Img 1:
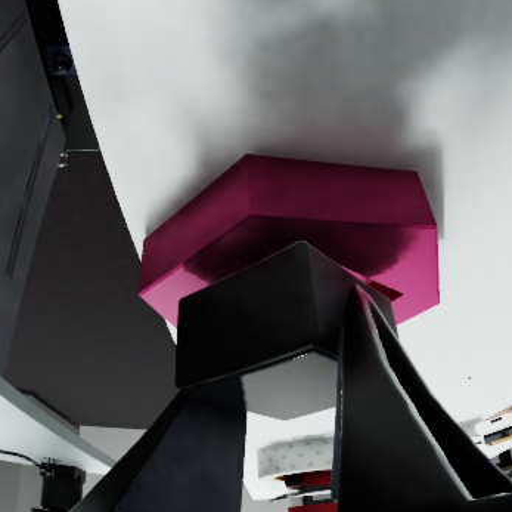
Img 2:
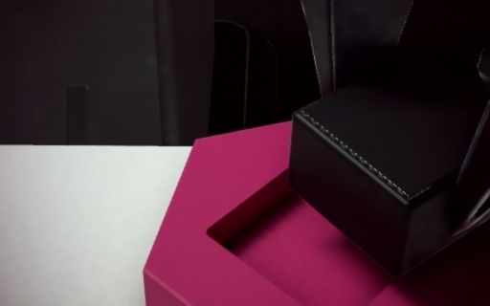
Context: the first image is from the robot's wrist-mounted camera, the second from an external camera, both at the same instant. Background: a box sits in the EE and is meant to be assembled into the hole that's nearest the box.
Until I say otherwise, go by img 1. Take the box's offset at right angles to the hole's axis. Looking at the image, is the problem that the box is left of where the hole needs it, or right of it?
It's left of it.
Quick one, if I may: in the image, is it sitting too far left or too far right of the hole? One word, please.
left
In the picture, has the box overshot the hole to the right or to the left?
It has overshot to the left.
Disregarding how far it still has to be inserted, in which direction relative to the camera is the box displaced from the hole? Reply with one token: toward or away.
toward
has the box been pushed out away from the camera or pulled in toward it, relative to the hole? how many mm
pulled in toward the camera, 21 mm
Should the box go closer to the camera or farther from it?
Farther
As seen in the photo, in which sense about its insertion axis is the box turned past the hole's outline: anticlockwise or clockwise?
clockwise
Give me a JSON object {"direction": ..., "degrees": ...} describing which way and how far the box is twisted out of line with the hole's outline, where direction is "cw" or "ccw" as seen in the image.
{"direction": "cw", "degrees": 8}
